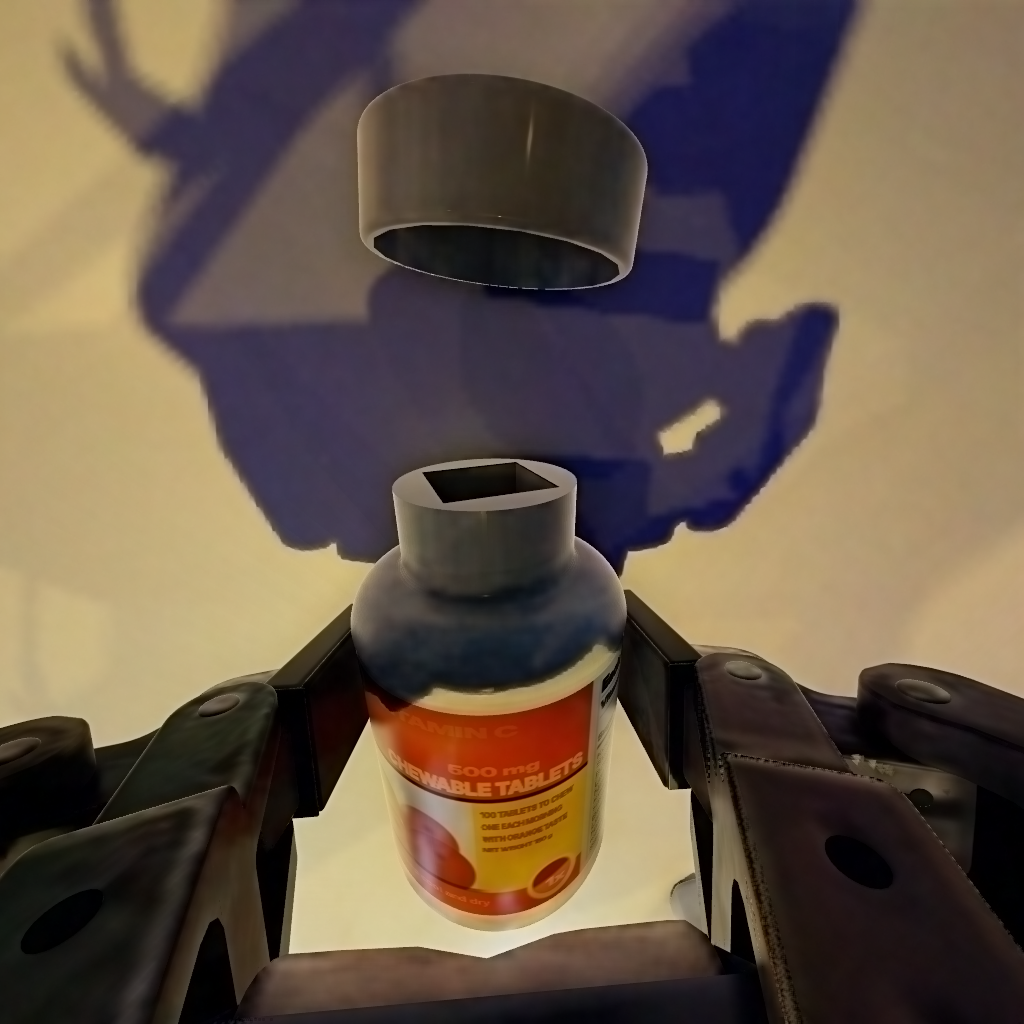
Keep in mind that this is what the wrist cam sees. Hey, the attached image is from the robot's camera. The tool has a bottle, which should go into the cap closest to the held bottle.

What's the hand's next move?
Tilt the bottle's back end 6 deg left, pivoting on its leading end. Move the bottle 2 mm toward the camera. Then guide it straight in.
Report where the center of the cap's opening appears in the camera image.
(498, 264)
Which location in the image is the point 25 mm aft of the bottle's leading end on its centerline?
(490, 590)
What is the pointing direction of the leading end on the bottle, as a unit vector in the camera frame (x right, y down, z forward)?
[-0.02, -0.93, -0.36]
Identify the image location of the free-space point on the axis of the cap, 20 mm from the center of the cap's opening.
(489, 398)
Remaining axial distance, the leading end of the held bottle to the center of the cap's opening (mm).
35 mm
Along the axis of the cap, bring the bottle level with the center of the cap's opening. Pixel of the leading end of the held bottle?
(500, 268)
